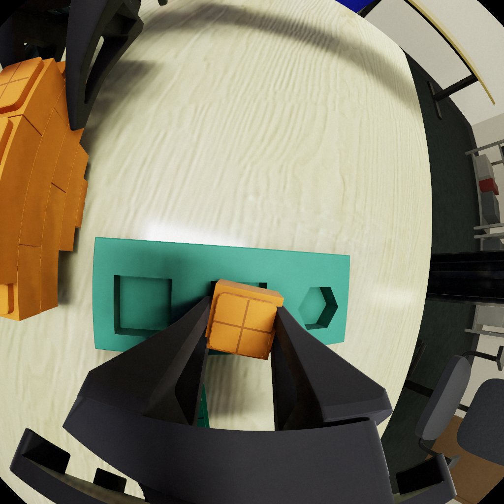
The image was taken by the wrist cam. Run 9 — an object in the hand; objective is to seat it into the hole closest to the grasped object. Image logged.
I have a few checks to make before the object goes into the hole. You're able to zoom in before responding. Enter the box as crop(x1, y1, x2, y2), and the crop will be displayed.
crop(200, 270, 300, 370)
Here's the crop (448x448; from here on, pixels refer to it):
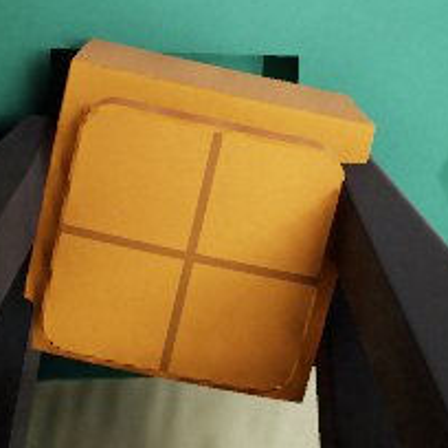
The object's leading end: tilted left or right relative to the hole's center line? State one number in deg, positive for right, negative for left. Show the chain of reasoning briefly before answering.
Leading end at x=191, y=194
20 mm back along its center line: x=190, y=244
If it were straight, that would be at x=242, y=233
The difference has a component of 50.4 px left
At about 9.4 px/mm, that's 50.4 / 9.4 = 5.4 mm
Its tail end leans asin(5.4 / 20) = 16° that way, so its leading end points right
Answer: 16
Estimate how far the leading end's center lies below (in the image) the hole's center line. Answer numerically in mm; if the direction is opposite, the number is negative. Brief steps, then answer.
Leading end at x=191, y=194, hole at x=173, y=181
Gap along the axis ≈ 7.5 mm
Pushed straight in, it lands at x=175, y=182
Its miss has a component of 1.4 px down in the image
Scale that way ≈ 7.65 px/mm
Offset = 1.4 / 7.65 = 0.2 mm
Answer: 0.2
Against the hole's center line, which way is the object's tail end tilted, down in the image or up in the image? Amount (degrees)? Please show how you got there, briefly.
Leading end at x=191, y=194
20 mm back along its center line: x=190, y=244
If it were straight, that would be at x=242, y=233
The difference has a component of 9.3 px down in the image
At about 9.37 px/mm, that's 9.3 / 9.37 = 1.0 mm
Its tail end leans asin(1.0 / 20) = 3° that way, so its leading end points up in the image
Answer: 3° down
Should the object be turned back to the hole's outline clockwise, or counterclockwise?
counterclockwise
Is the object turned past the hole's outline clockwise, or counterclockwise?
clockwise
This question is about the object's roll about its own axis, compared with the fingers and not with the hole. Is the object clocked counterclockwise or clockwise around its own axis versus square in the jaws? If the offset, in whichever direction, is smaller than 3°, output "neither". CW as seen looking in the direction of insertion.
Clockwise
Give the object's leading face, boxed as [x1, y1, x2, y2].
[38, 37, 349, 338]
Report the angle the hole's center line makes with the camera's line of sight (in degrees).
18
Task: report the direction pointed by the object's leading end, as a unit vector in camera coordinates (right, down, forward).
[-0.03, 0.00, 1.00]
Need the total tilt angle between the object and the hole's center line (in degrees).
16
